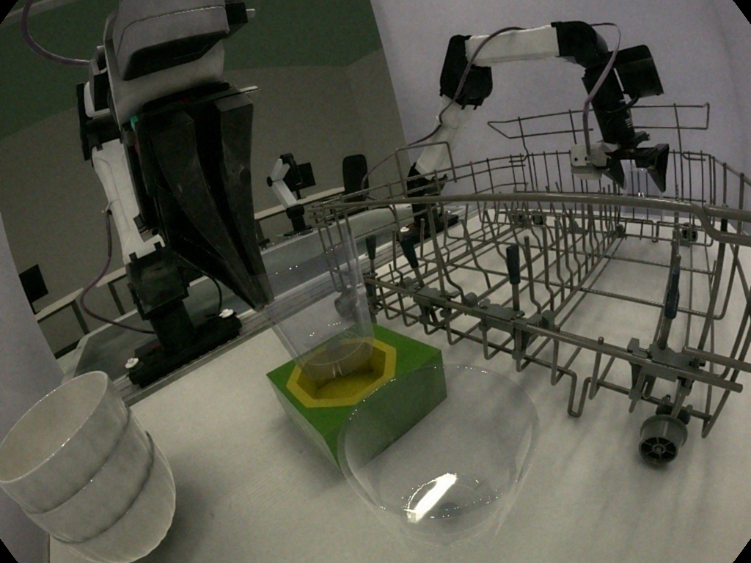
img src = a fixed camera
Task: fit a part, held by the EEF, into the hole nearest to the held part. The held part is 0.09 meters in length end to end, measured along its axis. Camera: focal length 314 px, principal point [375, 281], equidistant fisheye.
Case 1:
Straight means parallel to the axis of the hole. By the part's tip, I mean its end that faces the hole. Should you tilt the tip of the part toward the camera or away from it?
toward
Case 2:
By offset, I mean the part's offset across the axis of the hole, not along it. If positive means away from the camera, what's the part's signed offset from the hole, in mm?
+11.6 mm
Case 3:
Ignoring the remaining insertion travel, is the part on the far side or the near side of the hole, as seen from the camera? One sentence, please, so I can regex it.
It is on the far side.
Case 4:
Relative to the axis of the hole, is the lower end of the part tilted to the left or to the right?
right
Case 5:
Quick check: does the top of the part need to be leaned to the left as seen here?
No.
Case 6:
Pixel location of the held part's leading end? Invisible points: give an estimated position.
[335, 351]
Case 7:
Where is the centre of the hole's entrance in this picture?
[341, 368]
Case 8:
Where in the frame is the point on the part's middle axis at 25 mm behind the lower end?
[325, 326]
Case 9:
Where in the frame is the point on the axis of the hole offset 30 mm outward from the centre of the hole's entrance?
[330, 336]
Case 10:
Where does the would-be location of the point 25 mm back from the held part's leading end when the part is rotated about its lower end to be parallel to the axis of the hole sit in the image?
[326, 324]
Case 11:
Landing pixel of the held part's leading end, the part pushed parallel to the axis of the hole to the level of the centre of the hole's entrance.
[339, 360]
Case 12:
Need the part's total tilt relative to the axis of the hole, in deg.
5 degrees
